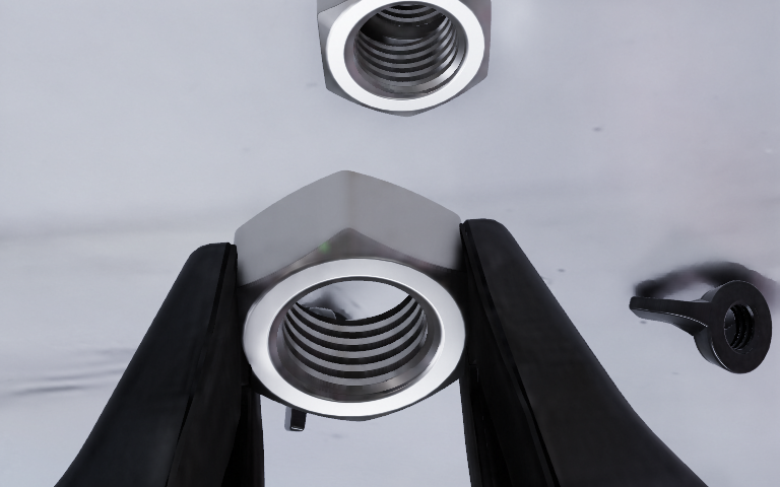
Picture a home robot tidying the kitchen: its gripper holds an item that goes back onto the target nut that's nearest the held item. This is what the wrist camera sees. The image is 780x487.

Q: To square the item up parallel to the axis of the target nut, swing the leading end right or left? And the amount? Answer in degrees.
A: Right, 1°

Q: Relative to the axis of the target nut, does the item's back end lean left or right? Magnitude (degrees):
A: Right, 1°

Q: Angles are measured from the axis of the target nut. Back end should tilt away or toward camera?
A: away

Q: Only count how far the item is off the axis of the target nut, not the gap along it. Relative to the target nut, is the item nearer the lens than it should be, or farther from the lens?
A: Nearer

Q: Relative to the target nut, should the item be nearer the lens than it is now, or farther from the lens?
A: Farther

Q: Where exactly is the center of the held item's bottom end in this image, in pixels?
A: (350, 264)

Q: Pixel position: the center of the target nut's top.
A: (405, 53)

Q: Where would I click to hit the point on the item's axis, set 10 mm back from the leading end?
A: (354, 328)

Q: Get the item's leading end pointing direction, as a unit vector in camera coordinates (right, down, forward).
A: [-0.07, -0.62, 0.78]

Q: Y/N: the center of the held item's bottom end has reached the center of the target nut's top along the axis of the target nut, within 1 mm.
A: No

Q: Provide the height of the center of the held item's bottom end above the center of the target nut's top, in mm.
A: 38.6 mm

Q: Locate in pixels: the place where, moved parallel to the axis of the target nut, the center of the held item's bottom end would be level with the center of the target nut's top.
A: (341, 38)
